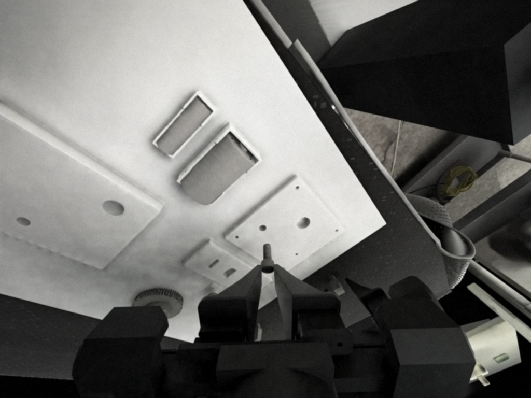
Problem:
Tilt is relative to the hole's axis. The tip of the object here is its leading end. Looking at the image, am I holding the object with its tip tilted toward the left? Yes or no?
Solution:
No
